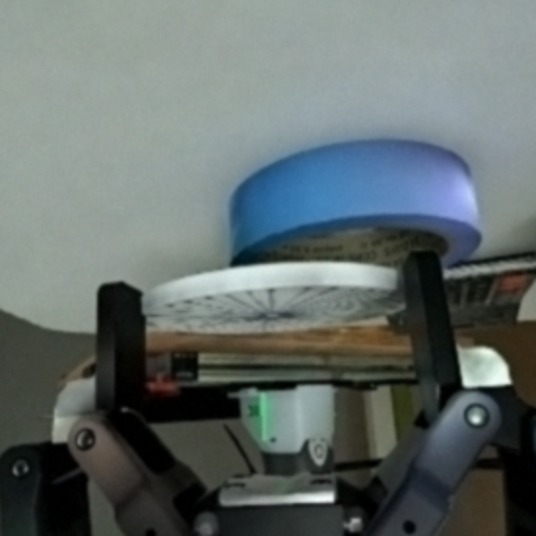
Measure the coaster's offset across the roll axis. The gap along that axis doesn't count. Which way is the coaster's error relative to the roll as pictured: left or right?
Left
